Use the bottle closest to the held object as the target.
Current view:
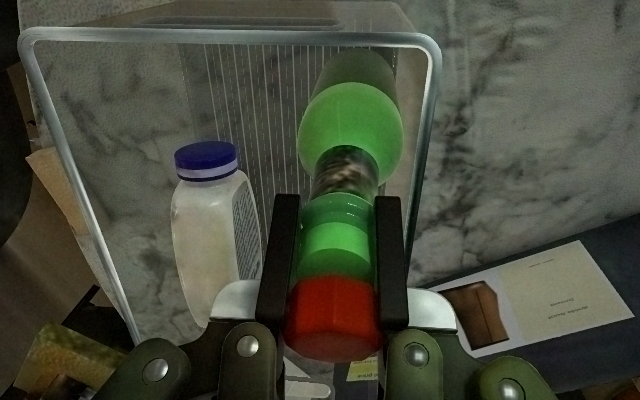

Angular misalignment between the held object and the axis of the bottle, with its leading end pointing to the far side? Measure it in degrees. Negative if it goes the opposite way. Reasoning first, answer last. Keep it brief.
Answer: If it were straight, the held object would be seen about 46° from end-on
It's seen about 64° from end-on
Its back end leans 64 - 46 = 18° to the far side, so its leading end points to the near side
Final answer: -18

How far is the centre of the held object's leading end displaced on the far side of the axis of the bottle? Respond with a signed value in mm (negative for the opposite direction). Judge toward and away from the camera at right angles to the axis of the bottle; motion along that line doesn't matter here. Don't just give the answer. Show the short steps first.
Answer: Leading end at (334, 297), bottle at (335, 279)
Gap along the axis ≈ 4.0 mm
Pushed straight on, it lands at (335, 286)
Its miss has a component of 7.1 px to the far side
Scale that way ≈ 2.68 px/mm
Offset = 7.1 / 2.68 = 2.6 mm
Final answer: 2.6

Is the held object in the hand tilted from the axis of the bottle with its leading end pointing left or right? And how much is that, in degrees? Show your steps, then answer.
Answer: Leading end at (334, 297)
10 mm back along its center line: (332, 334)
If it were straight, that would be at (330, 328)
The difference has a component of 2.7 px right
At about 4.06 px/mm, that's 2.7 / 4.06 = 0.7 mm
Its back end leans asin(0.7 / 10) = 4° that way, so its leading end points left
Final answer: Left, 4°

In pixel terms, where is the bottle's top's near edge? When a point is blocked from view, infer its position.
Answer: (338, 248)

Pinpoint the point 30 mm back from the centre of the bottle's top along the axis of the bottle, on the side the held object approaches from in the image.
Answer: (324, 381)

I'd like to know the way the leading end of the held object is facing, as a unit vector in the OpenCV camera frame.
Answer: [0.06, -0.76, 0.65]

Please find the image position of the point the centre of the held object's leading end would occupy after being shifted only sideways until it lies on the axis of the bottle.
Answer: (334, 290)
